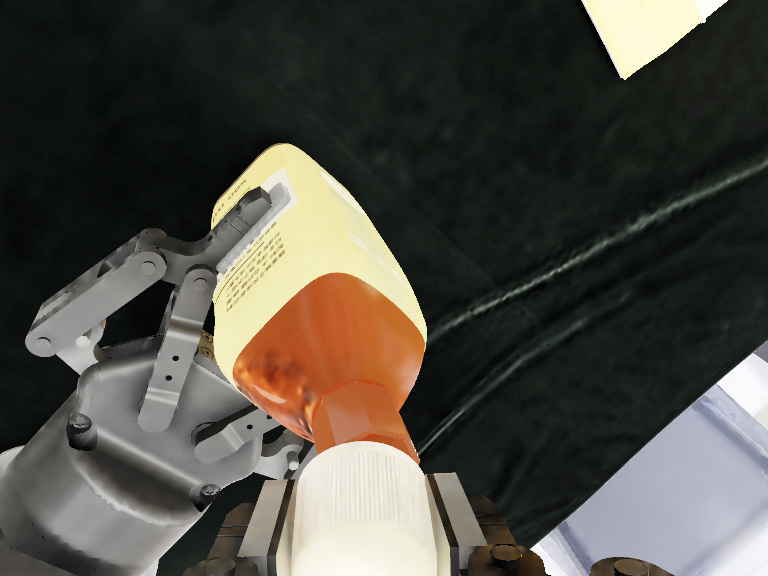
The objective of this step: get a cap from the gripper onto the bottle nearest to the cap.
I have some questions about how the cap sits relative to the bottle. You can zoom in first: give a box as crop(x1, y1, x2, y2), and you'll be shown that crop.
crop(270, 356, 490, 576)
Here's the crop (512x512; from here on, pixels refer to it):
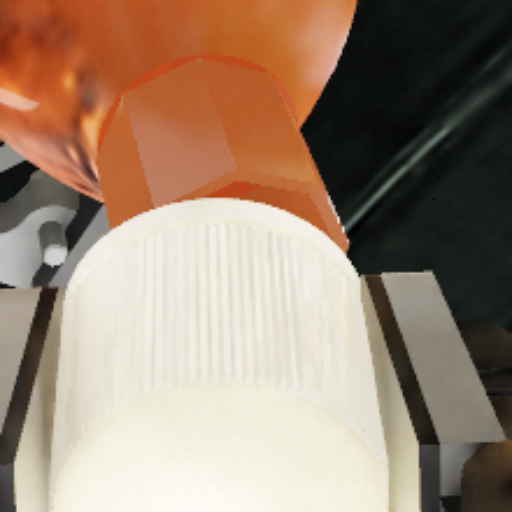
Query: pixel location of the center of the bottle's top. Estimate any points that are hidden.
[239, 263]
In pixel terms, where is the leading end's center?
[216, 318]
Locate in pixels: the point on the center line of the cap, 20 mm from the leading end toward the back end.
[221, 471]
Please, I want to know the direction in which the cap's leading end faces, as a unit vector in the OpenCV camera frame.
[-0.05, -0.39, 0.92]
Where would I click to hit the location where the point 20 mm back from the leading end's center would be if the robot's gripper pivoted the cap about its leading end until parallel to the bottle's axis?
[265, 473]
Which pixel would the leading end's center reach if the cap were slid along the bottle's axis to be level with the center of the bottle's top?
[199, 262]
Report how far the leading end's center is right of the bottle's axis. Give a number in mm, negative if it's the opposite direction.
-4.0
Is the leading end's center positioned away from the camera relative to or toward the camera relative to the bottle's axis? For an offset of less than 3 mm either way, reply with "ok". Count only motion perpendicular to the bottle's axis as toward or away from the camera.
ok
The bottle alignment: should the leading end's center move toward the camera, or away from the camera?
Away
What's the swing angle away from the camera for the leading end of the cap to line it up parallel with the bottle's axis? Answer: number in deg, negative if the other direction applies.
-5
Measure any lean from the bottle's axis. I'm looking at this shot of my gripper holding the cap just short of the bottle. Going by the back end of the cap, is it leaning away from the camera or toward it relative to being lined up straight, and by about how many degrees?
Toward the camera, 5°
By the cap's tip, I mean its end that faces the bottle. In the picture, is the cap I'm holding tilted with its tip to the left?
No
